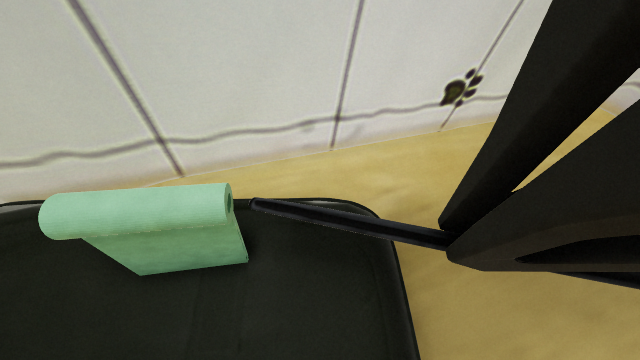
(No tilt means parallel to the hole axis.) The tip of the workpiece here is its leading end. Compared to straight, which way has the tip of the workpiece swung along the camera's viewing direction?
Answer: Away from the camera
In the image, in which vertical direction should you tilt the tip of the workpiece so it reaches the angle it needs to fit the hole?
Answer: Down
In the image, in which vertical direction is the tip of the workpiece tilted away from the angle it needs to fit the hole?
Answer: Up
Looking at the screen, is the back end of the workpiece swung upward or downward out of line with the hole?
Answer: downward
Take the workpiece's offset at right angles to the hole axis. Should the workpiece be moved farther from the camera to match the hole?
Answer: Yes
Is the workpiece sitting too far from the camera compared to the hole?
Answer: No
